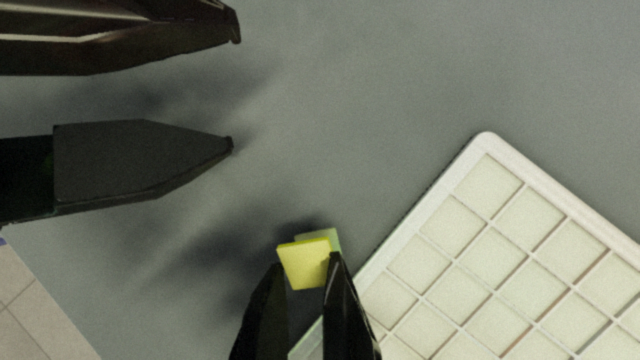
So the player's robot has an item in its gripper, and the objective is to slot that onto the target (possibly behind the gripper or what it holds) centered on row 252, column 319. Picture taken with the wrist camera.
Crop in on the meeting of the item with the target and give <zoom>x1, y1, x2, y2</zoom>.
<zoom>230, 190, 380, 340</zoom>
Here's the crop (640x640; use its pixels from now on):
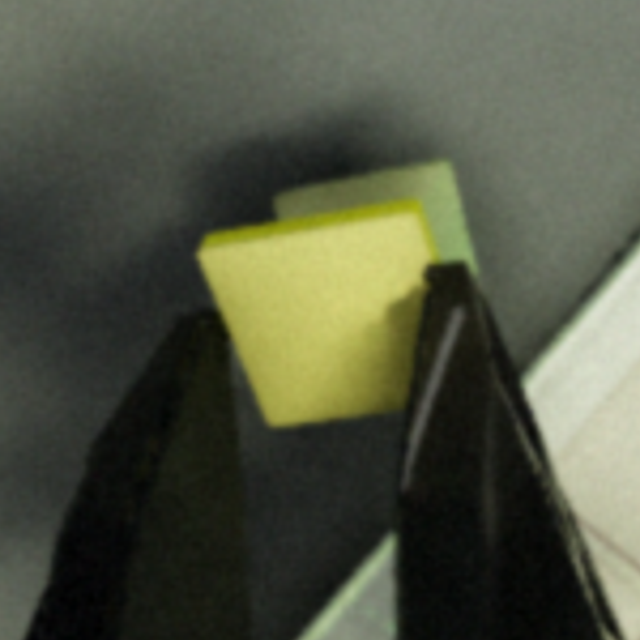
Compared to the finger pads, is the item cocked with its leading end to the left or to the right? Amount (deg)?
Unclear from this view: probably between 20.0 deg left and 19.0 deg right. A closer look or another angle would help.
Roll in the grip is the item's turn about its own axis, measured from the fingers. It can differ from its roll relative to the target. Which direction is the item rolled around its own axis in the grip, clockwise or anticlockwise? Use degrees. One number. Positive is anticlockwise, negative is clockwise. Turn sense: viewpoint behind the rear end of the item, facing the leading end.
-0.1
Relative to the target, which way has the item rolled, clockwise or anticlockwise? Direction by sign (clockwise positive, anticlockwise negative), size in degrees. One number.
-1.3
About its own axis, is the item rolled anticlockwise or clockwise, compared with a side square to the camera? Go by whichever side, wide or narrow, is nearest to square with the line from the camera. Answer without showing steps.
anticlockwise
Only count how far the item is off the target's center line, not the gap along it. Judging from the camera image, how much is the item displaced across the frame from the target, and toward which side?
3.2 mm toward the left
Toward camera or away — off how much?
5.9 mm toward the camera.
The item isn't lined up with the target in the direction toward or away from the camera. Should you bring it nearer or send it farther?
Farther
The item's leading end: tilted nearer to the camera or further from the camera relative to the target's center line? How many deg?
nearer, 17.3 deg
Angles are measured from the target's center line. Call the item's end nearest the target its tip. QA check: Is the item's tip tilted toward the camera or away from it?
The tip is tilted 17.3° toward the camera.
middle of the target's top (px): [381, 267]
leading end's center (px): [342, 308]
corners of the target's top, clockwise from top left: [270, 198], [449, 160], [492, 337], [314, 372]
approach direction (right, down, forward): [0.09, -0.09, 0.99]
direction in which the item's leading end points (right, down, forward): [0.14, -0.38, 0.91]
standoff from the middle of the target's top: 31.9 mm
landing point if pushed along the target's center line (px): [371, 223]
